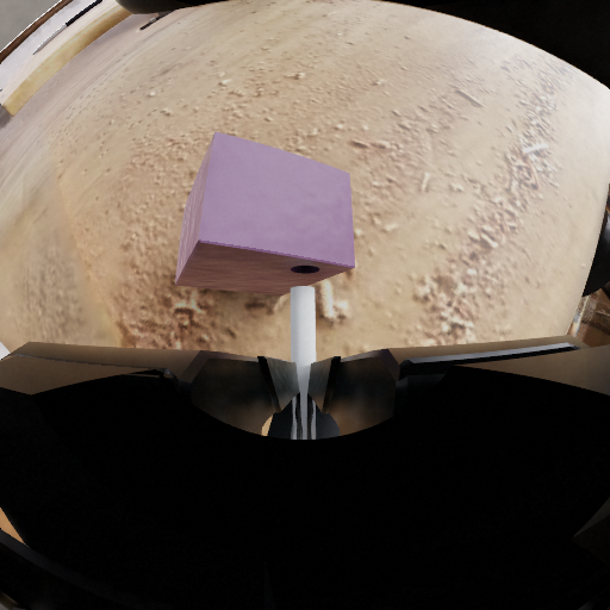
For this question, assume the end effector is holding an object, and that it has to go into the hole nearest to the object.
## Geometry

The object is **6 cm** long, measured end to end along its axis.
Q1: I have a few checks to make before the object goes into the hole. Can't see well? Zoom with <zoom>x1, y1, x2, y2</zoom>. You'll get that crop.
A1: <zoom>240, 240, 400, 400</zoom>
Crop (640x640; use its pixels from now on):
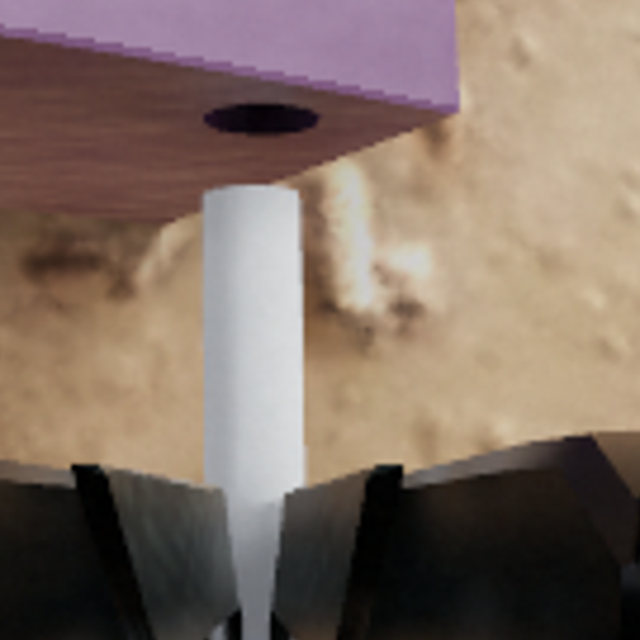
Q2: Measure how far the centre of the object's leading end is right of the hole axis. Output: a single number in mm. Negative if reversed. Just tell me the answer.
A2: -1
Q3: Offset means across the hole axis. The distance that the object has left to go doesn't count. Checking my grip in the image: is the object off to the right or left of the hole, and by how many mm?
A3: Left, 1 mm
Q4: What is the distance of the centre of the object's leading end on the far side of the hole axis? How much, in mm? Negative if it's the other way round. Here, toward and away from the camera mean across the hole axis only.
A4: 3
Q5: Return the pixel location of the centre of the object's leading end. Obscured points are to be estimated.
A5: (250, 196)
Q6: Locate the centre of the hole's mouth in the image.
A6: (261, 120)
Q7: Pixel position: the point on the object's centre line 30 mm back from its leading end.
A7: (255, 573)
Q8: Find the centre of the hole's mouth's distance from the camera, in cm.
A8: 9.6 cm
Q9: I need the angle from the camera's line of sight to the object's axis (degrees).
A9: 77°
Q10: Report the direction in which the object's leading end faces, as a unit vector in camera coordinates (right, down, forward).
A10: [-0.01, -0.98, 0.17]
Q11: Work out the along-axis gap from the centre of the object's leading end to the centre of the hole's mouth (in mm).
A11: 6 mm
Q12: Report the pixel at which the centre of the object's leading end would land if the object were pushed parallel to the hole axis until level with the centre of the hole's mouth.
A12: (251, 130)
